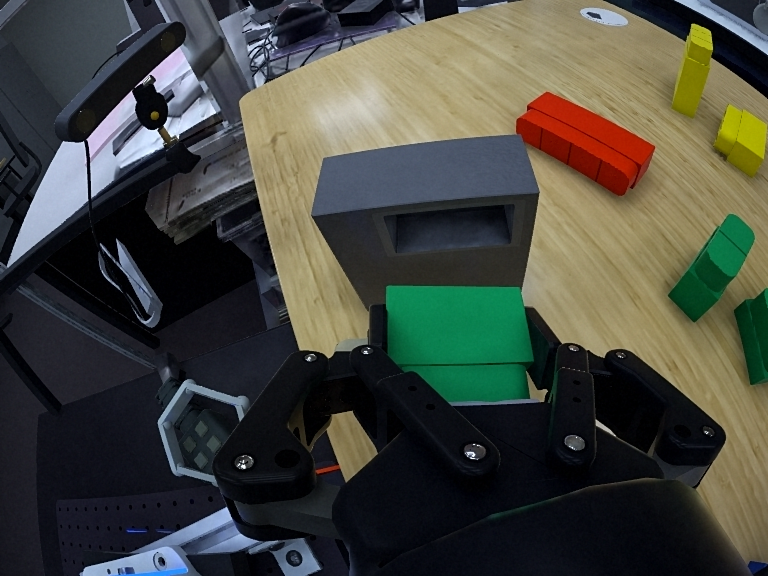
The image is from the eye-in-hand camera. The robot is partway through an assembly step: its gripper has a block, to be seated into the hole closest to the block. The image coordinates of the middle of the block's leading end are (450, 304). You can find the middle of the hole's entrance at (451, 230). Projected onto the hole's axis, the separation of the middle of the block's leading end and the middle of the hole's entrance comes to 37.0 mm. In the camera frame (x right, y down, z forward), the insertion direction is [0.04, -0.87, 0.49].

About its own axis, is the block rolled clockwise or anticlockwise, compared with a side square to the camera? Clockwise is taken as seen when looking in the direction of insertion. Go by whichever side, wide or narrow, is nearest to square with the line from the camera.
clockwise

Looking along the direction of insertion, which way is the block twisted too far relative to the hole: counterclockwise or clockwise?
clockwise

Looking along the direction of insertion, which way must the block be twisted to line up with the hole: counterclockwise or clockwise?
counterclockwise

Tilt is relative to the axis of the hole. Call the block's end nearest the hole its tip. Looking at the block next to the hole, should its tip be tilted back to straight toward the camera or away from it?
Its tip should be tilted back toward the camera.

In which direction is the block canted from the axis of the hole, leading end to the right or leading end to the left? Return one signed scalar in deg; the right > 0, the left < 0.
-3

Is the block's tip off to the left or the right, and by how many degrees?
The left, 3°

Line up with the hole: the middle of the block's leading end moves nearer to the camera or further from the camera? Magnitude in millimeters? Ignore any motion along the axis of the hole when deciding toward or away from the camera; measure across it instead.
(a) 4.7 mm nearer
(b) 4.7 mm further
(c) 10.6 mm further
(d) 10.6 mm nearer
d

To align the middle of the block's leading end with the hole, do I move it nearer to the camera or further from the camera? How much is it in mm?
nearer, 10.6 mm

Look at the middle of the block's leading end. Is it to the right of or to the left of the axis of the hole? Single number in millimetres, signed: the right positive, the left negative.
-2.7

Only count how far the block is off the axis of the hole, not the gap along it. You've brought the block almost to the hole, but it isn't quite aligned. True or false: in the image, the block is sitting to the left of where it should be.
True
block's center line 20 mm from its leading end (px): (454, 341)
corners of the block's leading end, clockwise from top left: (386, 285), (520, 286), (502, 319), (385, 319)
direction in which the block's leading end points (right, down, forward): [0.01, -0.83, 0.56]
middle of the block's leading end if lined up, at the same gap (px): (455, 293)
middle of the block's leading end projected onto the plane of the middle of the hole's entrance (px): (446, 242)
